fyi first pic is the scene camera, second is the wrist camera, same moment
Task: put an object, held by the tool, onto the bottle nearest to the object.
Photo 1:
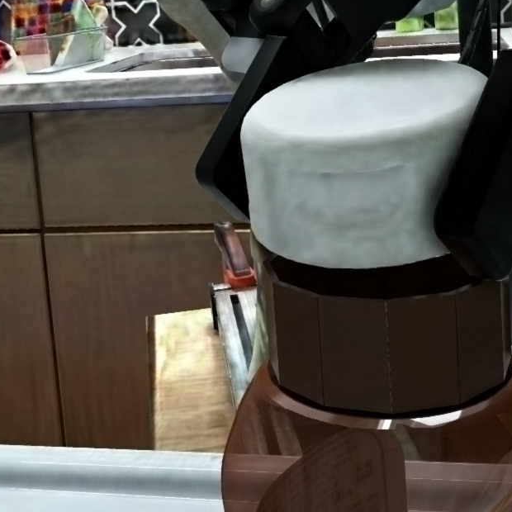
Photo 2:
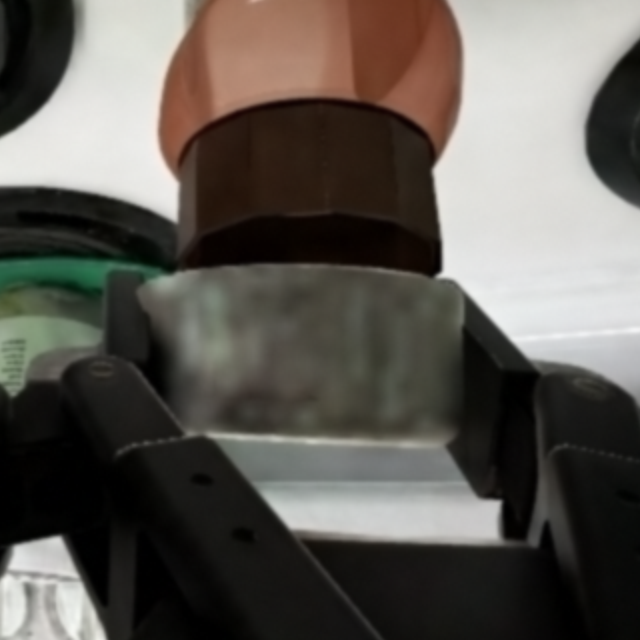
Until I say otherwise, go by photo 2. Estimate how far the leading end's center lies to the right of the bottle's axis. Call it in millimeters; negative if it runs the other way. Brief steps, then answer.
Leading end at (291, 295), bottle at (306, 266)
Gap along the axis ≈ 8.9 mm
Pushed straight on, it lands at (290, 249)
Its miss has a component of 15.9 px to the left
Scale that way ≈ 5.67 px/mm
Offset = 15.9 / 5.67 = 2.8 mm
Answer: -2.8
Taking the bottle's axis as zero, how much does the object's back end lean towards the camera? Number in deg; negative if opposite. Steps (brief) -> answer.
If it were straight, the object would be seen about 69° from end-on
It's seen about 80° from end-on
Its back end leans 80 - 69 = 11° further from the camera, so its leading end points nearer to the camera
Answer: -11
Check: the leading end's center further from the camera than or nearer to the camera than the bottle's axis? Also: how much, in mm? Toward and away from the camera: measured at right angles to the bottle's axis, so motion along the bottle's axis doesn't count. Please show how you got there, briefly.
Photo 2: leading end at (291, 295), bottle at (306, 266)
Photo 1: leading end at (381, 203), bottle at (383, 258)
Let g be the gap along the axis, d the offset away from photo 2's camera, and s the offset to the right in photo 2
s ≈ -2.8 mm
In photo 2 it looks 5.1 mm out along the axis: 0.92 g + 0.4 d = 5.1
In photo 1 it looks 11.0 mm out along the axis: 0.95 g - 0.28 d - 0.11 s = 11.0
Solving: g = 8.9 mm, d = -7.8 mm
Answer: Nearer, 7.8 mm
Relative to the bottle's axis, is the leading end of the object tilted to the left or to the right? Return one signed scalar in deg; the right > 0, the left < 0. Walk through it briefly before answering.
Leading end at (291, 295)
20 mm back along its center line: (294, 414)
If it were straight, that would be at (295, 410)
The difference has a component of 1.0 px to the left
At about 6.26 px/mm, that's 1.0 / 6.26 = 0.2 mm
Its back end leans asin(0.2 / 20) = 1° that way, so its leading end points to the right
Answer: +1
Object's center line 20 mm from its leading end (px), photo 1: (368, 112)
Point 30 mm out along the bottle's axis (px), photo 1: (374, 107)
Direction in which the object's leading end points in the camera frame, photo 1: [0.18, 0.94, 0.29]
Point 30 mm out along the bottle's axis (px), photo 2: (313, 429)
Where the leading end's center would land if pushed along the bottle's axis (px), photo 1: (384, 245)
